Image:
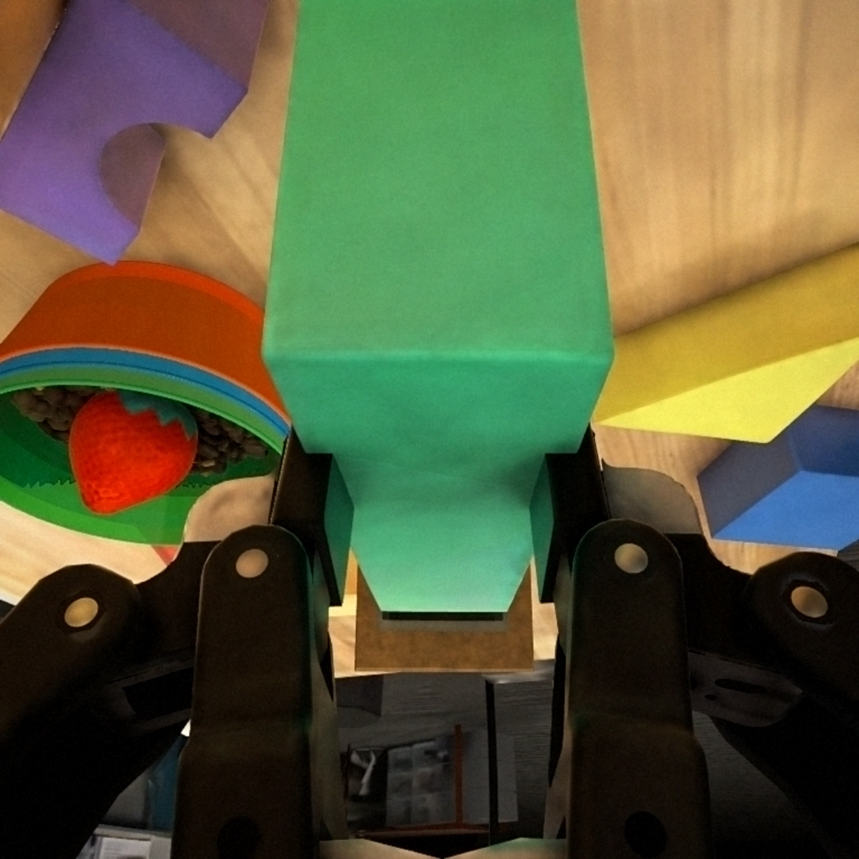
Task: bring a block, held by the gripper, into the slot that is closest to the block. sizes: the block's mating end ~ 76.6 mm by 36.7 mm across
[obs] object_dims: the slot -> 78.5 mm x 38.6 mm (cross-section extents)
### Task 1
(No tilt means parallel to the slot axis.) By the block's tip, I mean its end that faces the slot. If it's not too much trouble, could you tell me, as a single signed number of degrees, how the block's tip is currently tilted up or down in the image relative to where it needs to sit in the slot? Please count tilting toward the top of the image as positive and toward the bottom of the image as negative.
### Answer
-7°
